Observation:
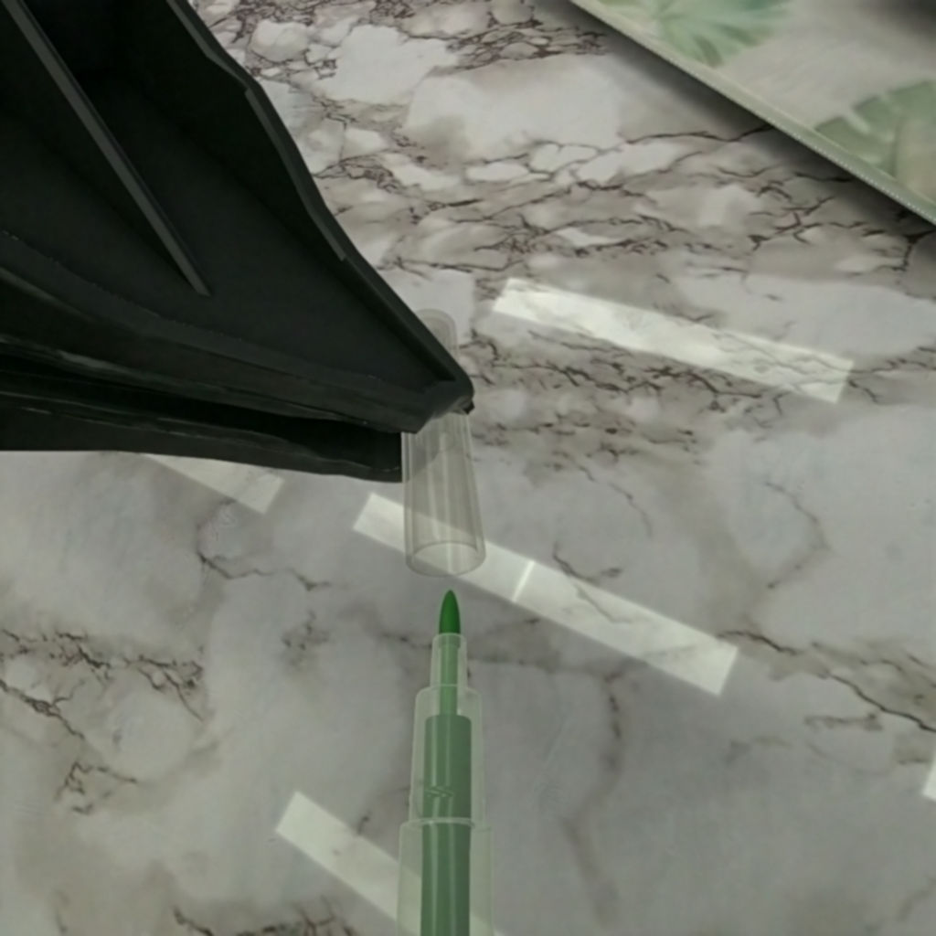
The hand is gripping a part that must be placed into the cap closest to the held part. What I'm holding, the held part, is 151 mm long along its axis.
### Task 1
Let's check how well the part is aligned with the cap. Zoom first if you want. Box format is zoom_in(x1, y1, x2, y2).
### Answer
zoom_in(250, 440, 640, 830)
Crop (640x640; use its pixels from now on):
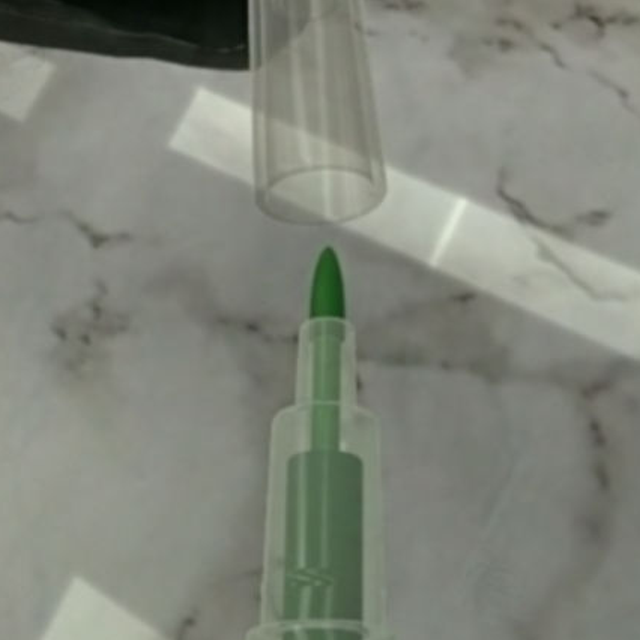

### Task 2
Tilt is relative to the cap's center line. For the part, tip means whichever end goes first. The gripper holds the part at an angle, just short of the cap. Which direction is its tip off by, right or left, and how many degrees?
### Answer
Right, 5 degrees

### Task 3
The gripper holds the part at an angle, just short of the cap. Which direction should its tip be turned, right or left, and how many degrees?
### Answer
Left, 5 degrees

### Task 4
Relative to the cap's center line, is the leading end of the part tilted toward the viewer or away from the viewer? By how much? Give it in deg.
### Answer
Toward, 1°
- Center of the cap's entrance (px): x=320, y=196
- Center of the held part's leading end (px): x=328, y=246
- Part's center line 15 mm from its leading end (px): x=325, y=446
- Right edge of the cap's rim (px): x=375, y=192
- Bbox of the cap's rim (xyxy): [266, 170, 374, 221]
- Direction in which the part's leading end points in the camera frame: [0.00, -0.84, 0.54]
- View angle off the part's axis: 66°
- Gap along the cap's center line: 5.4 mm
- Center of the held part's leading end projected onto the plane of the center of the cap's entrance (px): x=323, y=182
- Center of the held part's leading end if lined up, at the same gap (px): x=326, y=259
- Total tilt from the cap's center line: 5°
